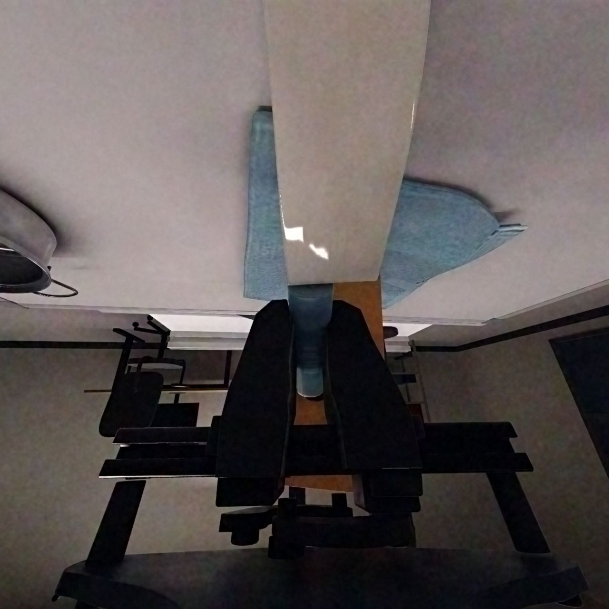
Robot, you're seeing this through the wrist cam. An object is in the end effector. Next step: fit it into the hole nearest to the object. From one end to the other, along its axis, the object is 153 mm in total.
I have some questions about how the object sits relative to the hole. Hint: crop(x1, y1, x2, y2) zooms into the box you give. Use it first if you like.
crop(230, 330, 370, 470)
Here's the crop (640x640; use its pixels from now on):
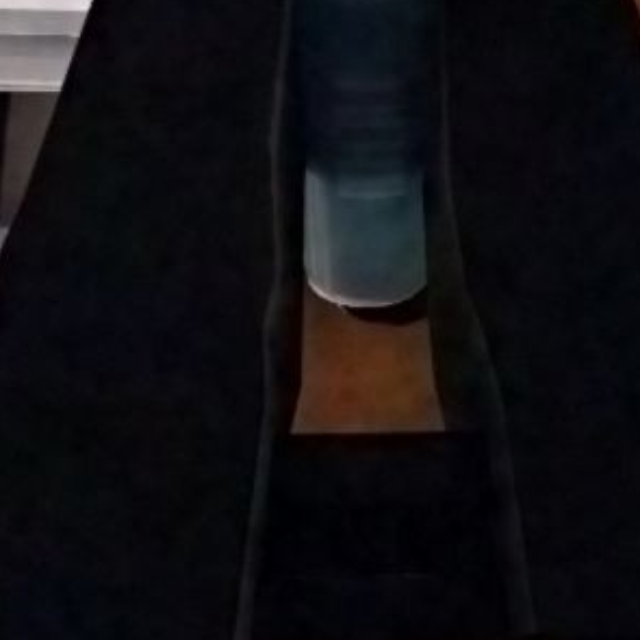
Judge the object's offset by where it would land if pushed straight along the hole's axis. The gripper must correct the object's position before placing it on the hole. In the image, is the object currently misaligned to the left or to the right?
To the left
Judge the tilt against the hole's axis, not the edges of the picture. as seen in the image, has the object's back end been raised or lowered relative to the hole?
it's been raised.
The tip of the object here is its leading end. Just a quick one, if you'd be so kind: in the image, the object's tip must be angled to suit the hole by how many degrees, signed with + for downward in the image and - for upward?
-26°
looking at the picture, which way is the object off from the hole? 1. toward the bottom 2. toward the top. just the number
1
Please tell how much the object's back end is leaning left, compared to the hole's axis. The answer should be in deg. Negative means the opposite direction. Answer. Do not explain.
0
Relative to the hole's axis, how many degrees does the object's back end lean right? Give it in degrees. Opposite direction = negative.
0
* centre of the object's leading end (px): (368, 301)
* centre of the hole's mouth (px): (393, 248)
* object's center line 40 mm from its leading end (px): (367, 67)
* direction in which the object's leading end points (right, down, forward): [0.02, 0.75, 0.66]
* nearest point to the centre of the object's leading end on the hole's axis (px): (394, 246)
